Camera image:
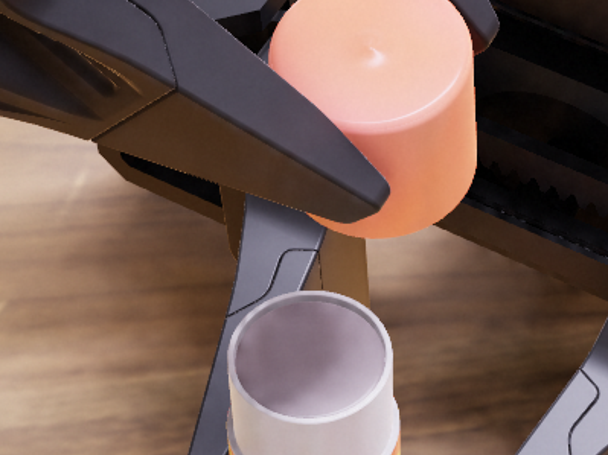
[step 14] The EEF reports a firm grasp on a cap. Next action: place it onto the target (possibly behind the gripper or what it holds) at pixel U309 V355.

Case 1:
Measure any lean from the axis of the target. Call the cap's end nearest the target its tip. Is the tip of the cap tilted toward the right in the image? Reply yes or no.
yes

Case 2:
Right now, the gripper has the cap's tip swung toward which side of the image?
Right

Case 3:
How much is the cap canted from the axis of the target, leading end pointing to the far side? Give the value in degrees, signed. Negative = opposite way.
+6

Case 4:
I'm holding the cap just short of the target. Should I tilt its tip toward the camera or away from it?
Toward the camera.

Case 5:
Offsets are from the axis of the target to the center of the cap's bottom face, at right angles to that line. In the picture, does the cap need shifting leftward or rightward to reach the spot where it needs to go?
It needs shifting leftward.

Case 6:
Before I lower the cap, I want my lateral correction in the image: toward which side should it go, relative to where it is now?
The left.

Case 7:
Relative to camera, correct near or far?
Near

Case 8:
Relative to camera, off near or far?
Far

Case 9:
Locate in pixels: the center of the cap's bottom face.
(379, 158)

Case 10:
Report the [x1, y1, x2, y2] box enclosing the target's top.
[227, 290, 392, 422]

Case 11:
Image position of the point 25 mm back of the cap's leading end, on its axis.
(369, 47)

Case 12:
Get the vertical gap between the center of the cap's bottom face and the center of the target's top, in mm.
30.3 mm

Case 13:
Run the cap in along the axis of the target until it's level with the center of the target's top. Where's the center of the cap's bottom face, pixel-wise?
(380, 289)
